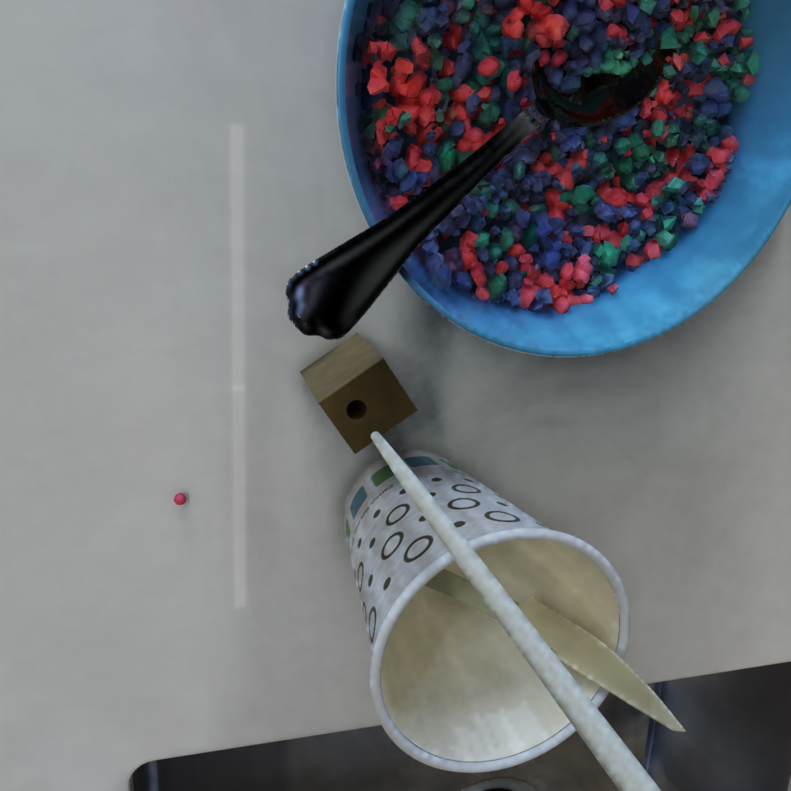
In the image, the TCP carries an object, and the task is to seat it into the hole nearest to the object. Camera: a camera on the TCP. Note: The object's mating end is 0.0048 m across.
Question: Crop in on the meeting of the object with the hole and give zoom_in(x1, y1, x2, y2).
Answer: zoom_in(320, 380, 420, 480)
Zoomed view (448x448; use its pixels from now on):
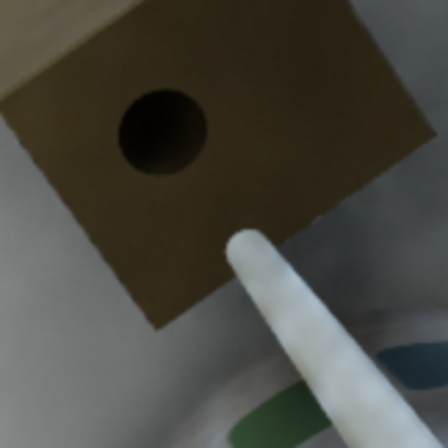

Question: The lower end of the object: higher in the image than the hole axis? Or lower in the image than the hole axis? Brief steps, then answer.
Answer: Leading end at (245, 248), hole at (162, 132)
Gap along the axis ≈ 24.5 mm
Pushed straight in, it lands at (172, 146)
Its miss has a component of 14.8 px toward the bottom of the picture
Scale that way ≈ 11.55 px/mm
Offset = 14.8 / 11.55 = 1.3 mm
So: lower
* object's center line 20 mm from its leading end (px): (317, 344)
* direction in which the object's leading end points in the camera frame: [-0.28, -0.29, 0.92]
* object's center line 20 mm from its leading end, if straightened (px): (315, 344)
